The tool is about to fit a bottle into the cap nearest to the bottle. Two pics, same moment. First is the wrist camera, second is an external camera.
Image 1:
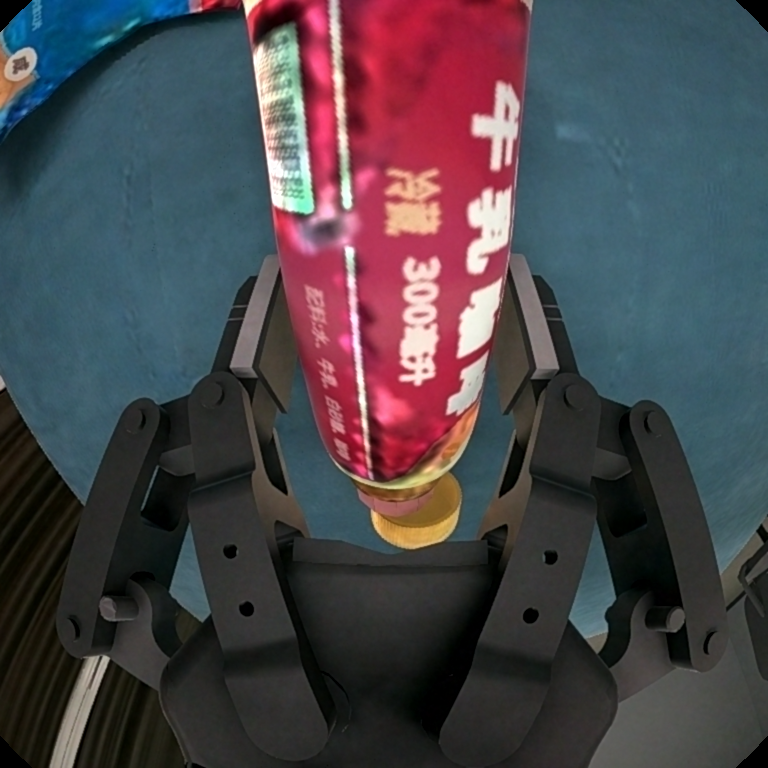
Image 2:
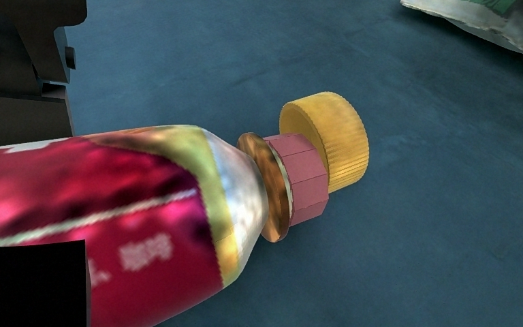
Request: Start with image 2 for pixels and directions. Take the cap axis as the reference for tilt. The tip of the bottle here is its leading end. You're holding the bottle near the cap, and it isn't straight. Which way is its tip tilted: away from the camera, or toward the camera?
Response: away
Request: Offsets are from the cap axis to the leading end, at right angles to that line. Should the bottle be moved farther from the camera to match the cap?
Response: Yes
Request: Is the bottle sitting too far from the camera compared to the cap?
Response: No
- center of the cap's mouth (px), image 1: (415, 491)
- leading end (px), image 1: (395, 482)
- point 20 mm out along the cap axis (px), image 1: (417, 456)
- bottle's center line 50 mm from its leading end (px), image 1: (395, 392)
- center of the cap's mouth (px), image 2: (299, 151)
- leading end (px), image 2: (299, 174)
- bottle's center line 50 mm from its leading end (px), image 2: (156, 217)
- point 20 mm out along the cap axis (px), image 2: (252, 168)
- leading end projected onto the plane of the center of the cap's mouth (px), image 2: (309, 170)
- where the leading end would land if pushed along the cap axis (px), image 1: (395, 488)
